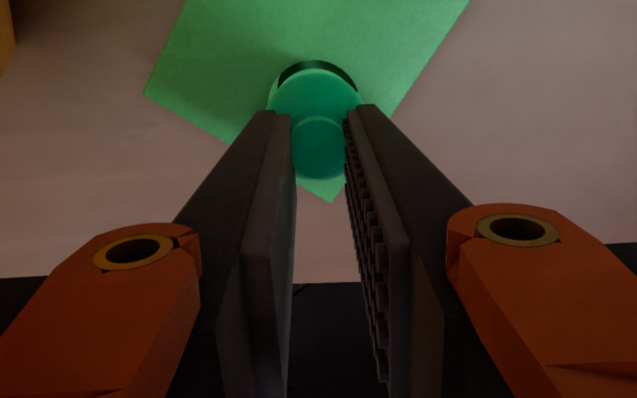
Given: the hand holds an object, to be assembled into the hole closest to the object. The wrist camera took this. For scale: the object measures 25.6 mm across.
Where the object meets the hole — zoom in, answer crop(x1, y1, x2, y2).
crop(210, 10, 400, 200)
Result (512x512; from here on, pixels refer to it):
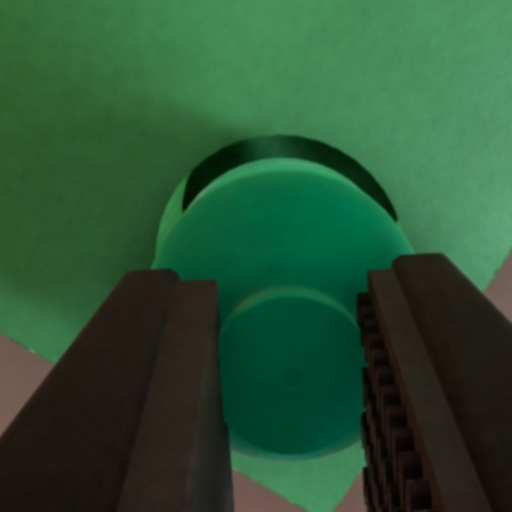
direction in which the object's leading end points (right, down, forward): [-0.03, -0.36, 0.93]
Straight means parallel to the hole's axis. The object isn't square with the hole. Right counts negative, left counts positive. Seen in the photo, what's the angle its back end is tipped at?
-4°
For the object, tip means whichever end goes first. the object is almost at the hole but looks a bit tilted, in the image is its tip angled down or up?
its tip is angled down.
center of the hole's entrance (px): (280, 263)
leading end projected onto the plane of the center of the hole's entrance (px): (282, 267)
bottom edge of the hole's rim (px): (280, 383)
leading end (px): (281, 272)
